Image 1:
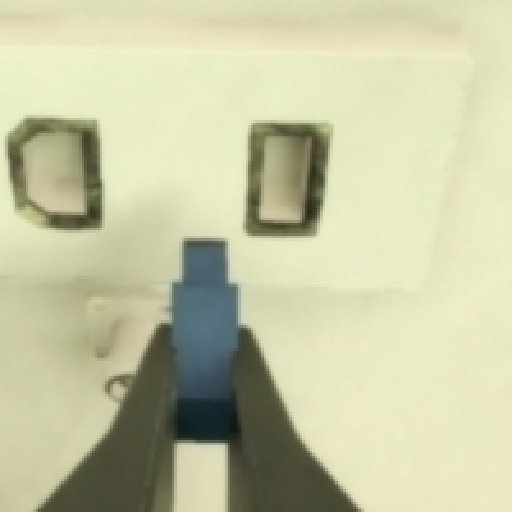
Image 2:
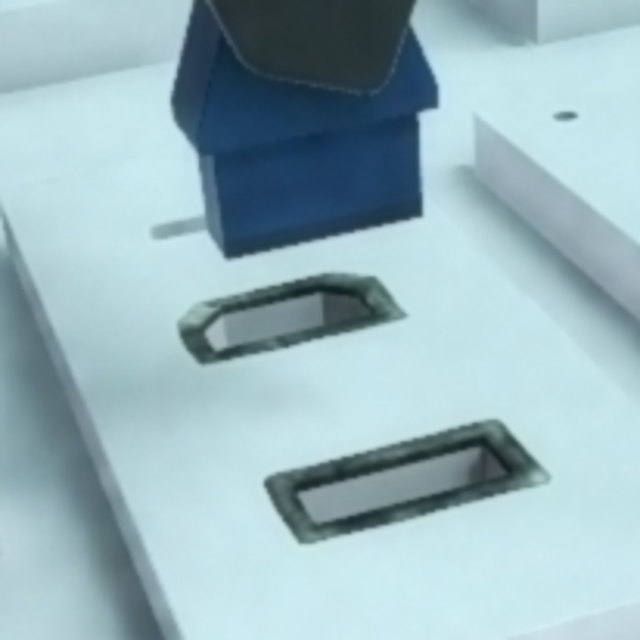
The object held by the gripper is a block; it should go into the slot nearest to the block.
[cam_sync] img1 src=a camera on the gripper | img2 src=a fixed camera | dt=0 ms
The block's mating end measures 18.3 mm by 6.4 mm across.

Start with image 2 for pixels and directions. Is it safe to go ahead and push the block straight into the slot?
No. Move the block 0.0059 m right and 0.0112 m toward the camera. Then push it straight in.

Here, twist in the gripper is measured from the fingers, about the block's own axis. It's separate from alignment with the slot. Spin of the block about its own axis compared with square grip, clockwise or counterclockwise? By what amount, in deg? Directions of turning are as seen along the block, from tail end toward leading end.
0°
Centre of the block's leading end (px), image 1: (203, 282)
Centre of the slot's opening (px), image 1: (284, 182)
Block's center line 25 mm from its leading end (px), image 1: (202, 416)
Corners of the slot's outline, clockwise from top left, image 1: (265, 134), (314, 136), (303, 227), (257, 225)
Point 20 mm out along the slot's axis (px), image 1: (288, 272)
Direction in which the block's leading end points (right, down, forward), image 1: [0.05, -0.71, 0.70]
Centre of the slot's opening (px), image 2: (402, 478)
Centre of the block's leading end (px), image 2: (315, 224)
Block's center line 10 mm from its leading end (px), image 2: (305, 113)
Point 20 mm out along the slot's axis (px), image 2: (388, 276)
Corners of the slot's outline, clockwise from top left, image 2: (289, 483), (484, 434), (516, 473), (314, 525)
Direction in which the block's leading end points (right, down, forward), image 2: [0.08, 0.77, 0.63]
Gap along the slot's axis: 0.0203 m
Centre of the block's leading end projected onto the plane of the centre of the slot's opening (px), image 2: (334, 421)
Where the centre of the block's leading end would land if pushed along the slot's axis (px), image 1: (206, 191)
